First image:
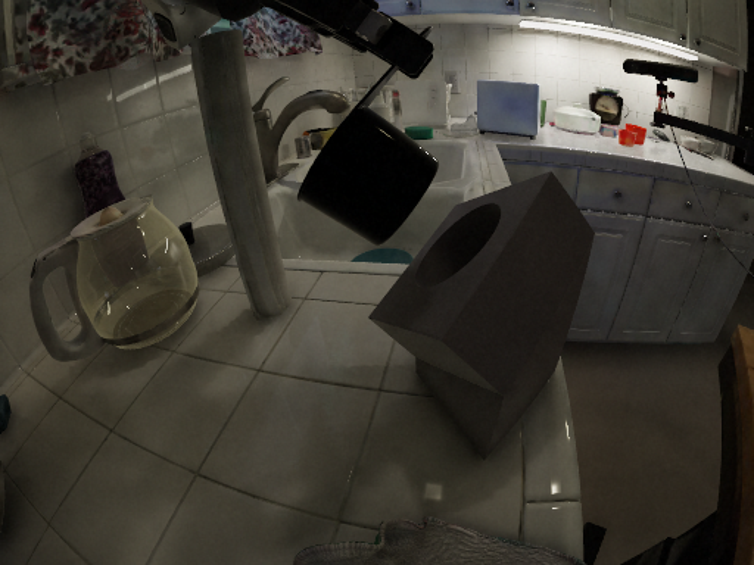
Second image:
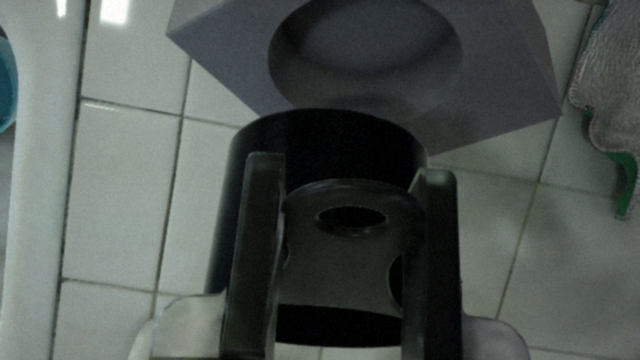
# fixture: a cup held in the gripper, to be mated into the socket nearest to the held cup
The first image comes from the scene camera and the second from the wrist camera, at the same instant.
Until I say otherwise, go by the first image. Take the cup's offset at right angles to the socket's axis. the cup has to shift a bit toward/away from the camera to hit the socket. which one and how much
toward, 12 mm
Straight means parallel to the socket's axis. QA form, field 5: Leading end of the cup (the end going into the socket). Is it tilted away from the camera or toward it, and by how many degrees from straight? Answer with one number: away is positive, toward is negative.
-2°
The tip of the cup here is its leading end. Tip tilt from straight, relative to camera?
2° toward the camera.
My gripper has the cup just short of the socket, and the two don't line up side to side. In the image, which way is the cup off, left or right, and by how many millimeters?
Left, 3 mm
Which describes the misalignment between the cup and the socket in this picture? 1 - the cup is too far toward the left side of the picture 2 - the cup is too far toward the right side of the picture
1
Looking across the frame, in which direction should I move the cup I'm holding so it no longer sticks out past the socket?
To the right.
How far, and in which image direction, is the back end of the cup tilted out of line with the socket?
9° to the left
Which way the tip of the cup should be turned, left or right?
It should be turned to the left.
